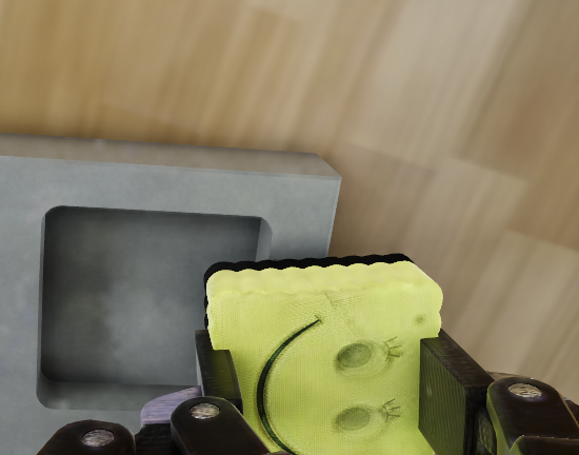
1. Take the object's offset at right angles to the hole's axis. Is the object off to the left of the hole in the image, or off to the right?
It's off to the right.

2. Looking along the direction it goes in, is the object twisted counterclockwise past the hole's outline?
Yes.

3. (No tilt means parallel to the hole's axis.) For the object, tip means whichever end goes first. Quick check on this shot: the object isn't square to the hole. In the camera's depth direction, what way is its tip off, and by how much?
Away from the camera, 7°

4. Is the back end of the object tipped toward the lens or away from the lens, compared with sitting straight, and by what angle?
Toward the lens, 7°

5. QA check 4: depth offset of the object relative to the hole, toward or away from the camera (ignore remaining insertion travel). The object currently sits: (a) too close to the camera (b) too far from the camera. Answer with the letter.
b

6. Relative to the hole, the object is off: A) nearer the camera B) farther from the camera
B

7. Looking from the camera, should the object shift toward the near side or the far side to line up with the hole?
Near side

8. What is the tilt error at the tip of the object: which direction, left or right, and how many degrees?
Right, 2°

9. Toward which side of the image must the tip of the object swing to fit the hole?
Left

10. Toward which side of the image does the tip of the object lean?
Right
